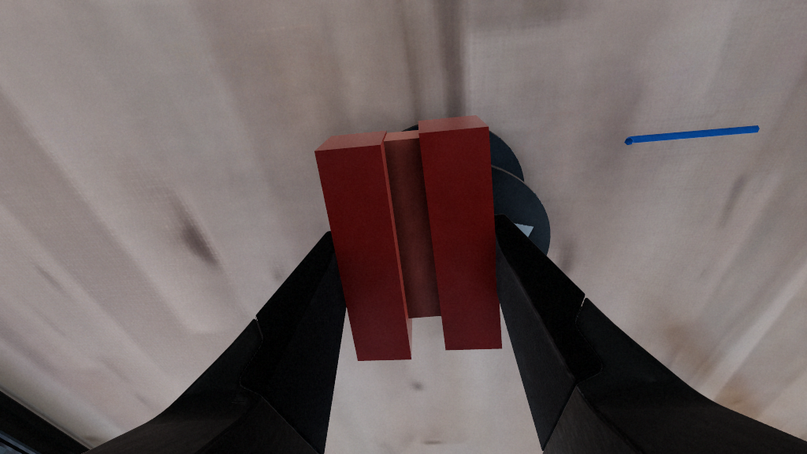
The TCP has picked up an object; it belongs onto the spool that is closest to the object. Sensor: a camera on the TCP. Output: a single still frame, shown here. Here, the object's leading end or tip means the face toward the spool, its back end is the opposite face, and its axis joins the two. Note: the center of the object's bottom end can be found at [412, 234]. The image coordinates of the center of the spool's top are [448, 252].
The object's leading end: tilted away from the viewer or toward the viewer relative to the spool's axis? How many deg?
11° away
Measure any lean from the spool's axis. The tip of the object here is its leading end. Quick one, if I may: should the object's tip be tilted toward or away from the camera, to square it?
Toward
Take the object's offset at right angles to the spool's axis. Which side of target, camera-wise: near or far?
Near.
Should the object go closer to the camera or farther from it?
Farther
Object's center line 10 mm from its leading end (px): [412, 249]
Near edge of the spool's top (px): [445, 161]
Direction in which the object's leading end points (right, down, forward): [0.03, -0.43, 0.90]
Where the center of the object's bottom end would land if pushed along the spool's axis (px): [412, 215]
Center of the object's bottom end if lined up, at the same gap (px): [451, 271]
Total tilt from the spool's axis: 11°
